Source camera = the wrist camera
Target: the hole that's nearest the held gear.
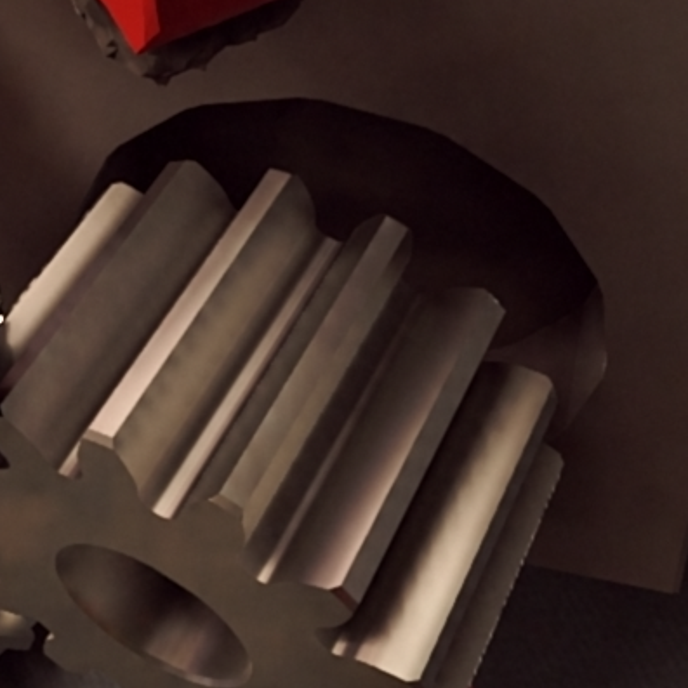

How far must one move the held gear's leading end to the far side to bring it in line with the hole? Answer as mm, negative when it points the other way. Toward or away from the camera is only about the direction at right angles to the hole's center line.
0.4

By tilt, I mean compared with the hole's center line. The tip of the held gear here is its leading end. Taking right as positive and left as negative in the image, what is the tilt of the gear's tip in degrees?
10°

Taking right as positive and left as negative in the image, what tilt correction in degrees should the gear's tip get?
-10°

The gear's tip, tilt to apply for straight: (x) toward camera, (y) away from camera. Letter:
y

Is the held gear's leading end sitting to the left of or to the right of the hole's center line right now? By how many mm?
0.3 mm left

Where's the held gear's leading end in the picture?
[305, 359]

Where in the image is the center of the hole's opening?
[326, 310]

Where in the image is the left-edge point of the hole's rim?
[74, 226]

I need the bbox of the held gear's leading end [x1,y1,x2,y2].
[82, 158, 564, 531]

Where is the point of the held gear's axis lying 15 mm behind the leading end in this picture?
[218, 504]

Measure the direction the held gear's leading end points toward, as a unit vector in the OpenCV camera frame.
[0.50, -0.66, 0.56]

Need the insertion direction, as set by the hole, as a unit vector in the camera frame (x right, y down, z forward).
[0.33, -0.67, 0.66]

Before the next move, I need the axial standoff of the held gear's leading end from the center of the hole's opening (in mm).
6.0

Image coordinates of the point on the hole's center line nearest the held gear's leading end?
[308, 363]

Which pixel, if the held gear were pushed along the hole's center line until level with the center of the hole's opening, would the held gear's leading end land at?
[323, 306]
